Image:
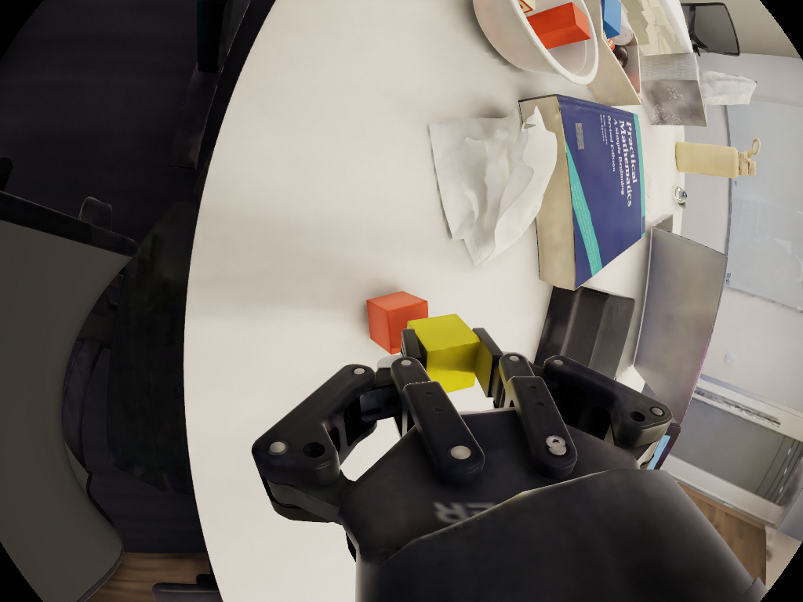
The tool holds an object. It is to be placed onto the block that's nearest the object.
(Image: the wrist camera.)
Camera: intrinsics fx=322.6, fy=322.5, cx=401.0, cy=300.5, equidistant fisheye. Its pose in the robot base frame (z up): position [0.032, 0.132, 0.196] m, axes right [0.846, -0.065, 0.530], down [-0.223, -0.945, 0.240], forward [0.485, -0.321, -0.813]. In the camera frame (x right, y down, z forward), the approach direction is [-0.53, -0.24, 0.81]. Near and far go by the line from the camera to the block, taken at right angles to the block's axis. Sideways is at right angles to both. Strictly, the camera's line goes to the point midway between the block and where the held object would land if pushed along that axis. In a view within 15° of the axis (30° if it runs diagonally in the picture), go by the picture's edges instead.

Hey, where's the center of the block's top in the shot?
(410, 328)

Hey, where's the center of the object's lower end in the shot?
(431, 339)

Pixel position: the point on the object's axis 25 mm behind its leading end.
(448, 365)

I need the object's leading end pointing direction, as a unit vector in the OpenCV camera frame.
[-0.29, -0.43, 0.86]

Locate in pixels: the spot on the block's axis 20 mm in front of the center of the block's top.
(429, 338)

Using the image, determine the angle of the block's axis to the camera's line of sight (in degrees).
39°

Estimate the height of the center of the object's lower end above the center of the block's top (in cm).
2.13 cm

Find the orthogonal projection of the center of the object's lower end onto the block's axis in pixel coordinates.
(430, 339)

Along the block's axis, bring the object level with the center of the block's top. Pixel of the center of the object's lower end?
(410, 328)

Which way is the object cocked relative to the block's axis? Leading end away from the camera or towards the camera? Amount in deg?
away, 6°

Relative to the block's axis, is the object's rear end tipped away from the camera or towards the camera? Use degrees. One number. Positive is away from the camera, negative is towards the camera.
-6

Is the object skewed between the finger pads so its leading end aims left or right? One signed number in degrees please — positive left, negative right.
14

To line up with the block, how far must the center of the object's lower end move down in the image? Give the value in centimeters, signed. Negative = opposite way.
0.00

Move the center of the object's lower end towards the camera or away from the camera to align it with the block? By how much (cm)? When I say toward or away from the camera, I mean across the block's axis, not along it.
towards, 0.02 cm

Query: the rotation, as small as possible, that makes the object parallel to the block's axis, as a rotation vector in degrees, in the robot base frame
[-9, 15, 0]

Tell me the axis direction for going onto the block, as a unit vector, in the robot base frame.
[0.00, 0.00, -1.00]

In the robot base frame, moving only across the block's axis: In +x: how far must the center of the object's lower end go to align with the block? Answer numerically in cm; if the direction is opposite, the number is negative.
-0.01

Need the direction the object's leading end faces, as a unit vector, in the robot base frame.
[0.26, 0.15, -0.95]
